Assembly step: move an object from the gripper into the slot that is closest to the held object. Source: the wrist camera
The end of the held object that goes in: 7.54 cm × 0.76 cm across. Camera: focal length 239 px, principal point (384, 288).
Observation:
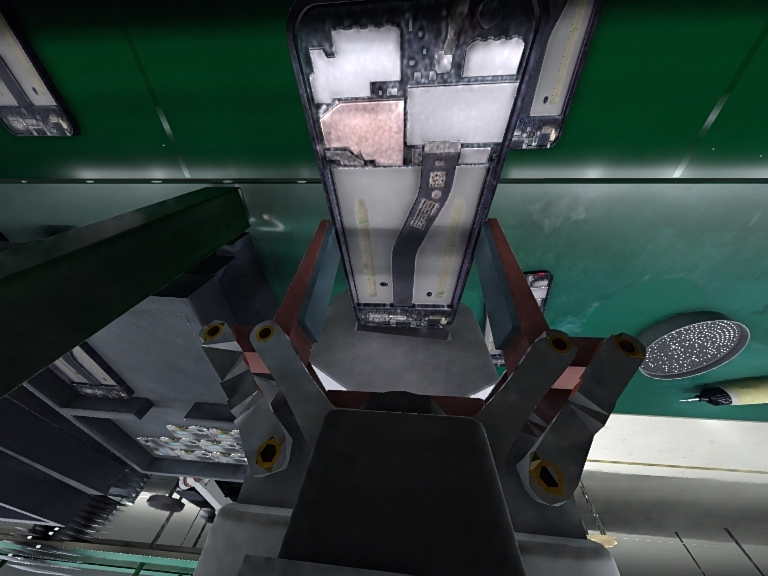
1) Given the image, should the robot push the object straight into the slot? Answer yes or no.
No. Tilt the object's tail end 4 deg to the right and 16 deg further from the camera, pivoting on its leading end. Then push it straight in.
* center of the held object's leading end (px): (403, 323)
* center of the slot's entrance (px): (403, 330)
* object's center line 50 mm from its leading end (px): (405, 281)
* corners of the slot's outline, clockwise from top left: (356, 321), (449, 331), (452, 340), (354, 330)
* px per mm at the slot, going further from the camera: 0.8
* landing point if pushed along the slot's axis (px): (402, 330)
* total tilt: 17 deg
